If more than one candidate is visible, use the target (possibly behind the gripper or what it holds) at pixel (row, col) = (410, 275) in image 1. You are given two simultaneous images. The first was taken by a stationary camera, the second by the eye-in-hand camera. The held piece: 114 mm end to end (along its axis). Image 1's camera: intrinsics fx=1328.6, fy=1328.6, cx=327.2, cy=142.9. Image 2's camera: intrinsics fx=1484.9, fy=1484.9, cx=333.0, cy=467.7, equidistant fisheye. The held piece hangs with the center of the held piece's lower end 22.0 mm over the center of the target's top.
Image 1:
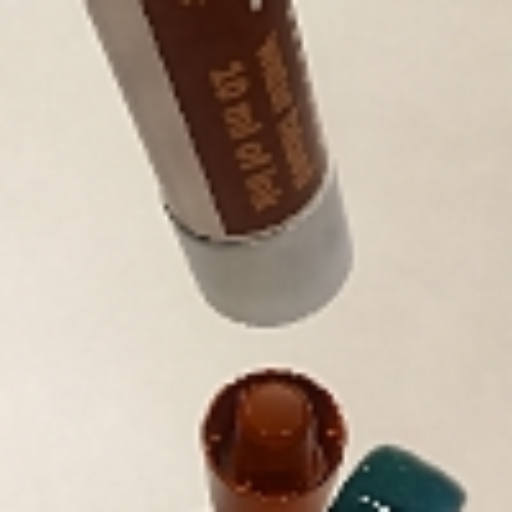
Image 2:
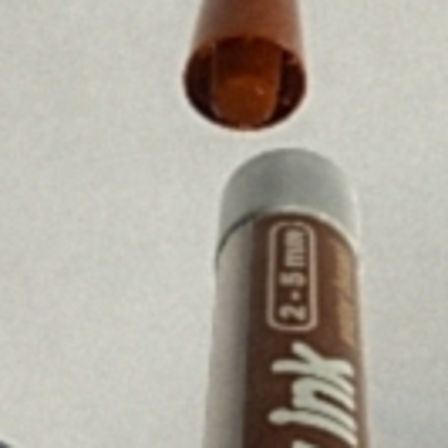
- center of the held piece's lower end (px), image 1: (274, 258)
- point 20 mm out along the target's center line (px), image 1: (283, 320)
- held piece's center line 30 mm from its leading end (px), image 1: (216, 81)
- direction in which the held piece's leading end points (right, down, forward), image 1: [0.15, 0.62, 0.77]
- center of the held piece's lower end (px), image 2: (288, 208)
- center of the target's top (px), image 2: (243, 106)
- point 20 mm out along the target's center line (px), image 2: (237, 198)
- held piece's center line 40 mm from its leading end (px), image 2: (287, 385)
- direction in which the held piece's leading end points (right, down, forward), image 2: [-0.02, -0.62, 0.78]
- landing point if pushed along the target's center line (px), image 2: (291, 106)
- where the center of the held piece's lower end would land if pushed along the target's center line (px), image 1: (266, 361)

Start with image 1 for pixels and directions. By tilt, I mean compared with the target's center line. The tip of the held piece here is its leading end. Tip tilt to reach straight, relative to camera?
2° toward the camera.

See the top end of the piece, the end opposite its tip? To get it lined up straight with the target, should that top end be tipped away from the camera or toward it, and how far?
Away from the camera, 2 degrees.

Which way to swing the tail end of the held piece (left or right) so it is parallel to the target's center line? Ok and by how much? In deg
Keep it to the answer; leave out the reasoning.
right, 13 degrees

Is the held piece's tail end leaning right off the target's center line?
no

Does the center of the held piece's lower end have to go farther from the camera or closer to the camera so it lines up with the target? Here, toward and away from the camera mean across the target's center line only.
closer

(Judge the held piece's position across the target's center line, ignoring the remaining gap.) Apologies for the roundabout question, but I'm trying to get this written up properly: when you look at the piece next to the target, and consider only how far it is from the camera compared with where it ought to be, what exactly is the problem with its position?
It's too far from the camera

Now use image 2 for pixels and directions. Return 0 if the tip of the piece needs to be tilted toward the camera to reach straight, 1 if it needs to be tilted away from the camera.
0

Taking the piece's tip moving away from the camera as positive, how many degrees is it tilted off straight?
13°
